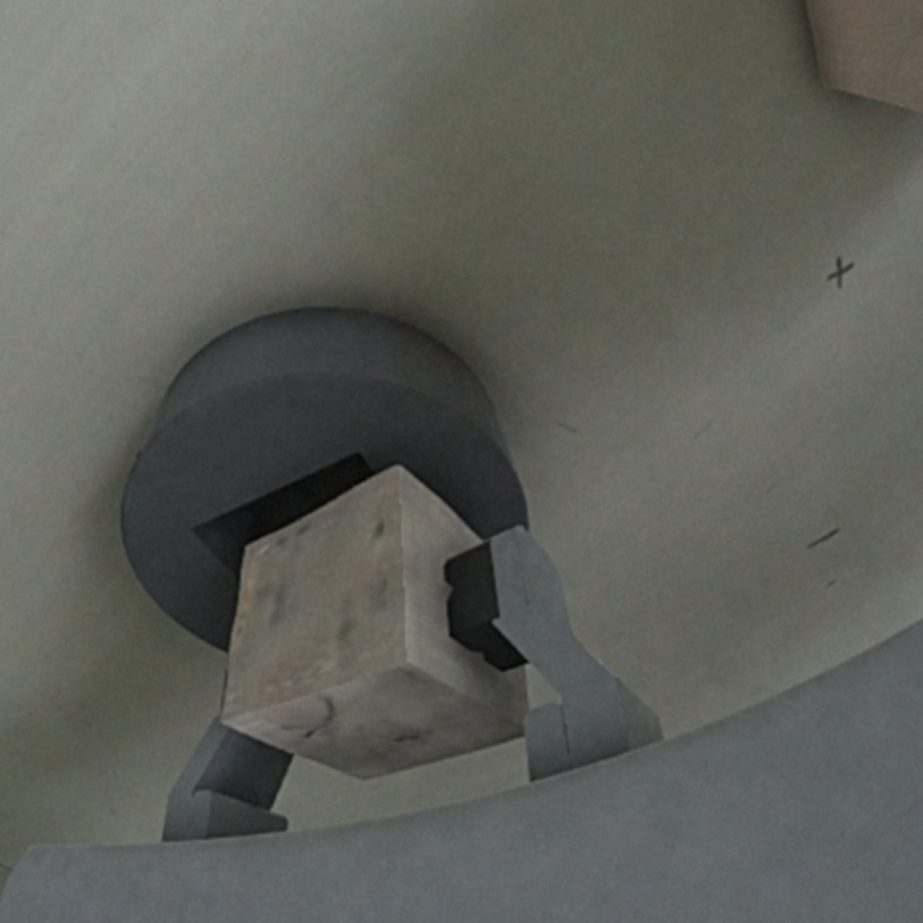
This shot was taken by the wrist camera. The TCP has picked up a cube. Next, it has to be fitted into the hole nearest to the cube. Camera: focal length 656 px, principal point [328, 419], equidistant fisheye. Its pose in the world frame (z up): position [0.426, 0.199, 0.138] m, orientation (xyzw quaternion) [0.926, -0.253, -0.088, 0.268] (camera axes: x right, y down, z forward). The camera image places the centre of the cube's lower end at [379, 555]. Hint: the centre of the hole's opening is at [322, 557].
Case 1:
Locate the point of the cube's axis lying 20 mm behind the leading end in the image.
[380, 637]

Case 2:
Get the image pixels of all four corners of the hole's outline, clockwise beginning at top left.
[189, 528], [359, 450], [449, 579], [295, 637]

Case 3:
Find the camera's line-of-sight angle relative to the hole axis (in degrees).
45

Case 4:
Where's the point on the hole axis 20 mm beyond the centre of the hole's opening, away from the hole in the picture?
[319, 624]

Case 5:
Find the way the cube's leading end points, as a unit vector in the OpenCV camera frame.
[0.04, -0.66, 0.75]

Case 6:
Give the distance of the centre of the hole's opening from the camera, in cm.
15.0 cm

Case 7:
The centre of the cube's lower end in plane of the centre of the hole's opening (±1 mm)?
No

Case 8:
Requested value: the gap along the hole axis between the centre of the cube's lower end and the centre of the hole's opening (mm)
8.1

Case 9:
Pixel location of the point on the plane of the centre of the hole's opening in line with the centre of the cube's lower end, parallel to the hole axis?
[378, 529]

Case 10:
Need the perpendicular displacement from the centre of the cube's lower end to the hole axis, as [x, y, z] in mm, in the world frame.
[-14.9, -1.2, 0.0]

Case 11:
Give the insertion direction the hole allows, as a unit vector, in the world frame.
[0.00, 0.00, -1.00]

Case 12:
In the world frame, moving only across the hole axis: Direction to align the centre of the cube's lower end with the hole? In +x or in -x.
-x

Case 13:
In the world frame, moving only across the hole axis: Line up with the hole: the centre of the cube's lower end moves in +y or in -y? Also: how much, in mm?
1.2 mm -y

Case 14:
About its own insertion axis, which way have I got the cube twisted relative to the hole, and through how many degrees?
Counterclockwise, through 10 degrees.

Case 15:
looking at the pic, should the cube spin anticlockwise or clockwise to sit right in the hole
clockwise

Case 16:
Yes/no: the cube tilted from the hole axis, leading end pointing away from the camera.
No

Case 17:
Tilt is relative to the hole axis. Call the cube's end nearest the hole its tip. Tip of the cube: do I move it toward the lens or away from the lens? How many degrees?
Away from the lens, 8°

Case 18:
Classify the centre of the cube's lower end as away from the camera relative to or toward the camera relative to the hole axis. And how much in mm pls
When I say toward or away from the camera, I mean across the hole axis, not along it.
8.5 mm toward

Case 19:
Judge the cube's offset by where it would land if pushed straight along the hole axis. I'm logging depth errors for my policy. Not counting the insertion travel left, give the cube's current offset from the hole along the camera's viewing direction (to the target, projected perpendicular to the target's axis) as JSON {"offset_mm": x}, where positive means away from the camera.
{"offset_mm": -8.5}
